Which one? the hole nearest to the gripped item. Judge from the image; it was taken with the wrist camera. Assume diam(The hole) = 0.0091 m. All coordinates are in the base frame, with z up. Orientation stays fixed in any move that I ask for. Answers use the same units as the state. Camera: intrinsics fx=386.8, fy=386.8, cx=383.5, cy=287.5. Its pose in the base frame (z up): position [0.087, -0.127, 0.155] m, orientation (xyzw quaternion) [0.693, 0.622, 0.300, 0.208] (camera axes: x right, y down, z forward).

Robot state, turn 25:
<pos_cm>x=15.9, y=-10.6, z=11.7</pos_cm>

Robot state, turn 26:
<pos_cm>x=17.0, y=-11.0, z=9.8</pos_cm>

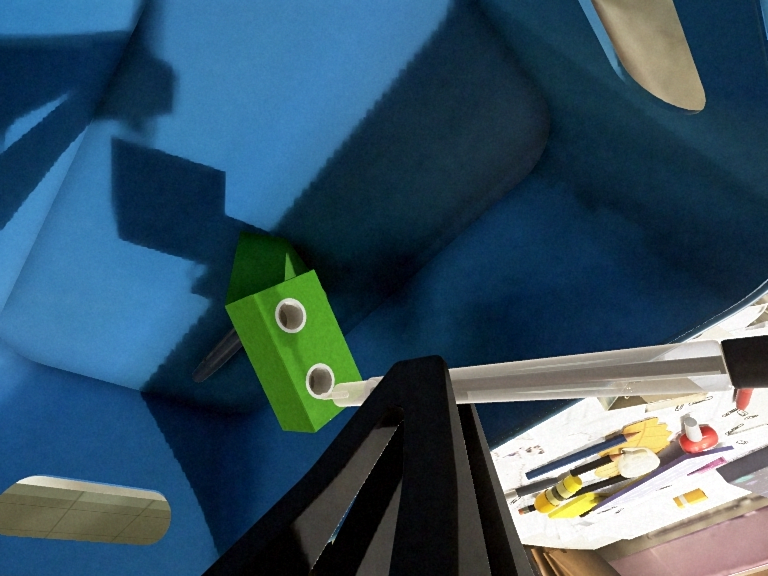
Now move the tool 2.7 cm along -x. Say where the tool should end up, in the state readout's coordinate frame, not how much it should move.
x=14.3, y=-11.0, z=9.8
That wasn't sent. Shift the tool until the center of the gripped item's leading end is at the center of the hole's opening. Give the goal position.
x=17.0, y=-11.0, z=9.2
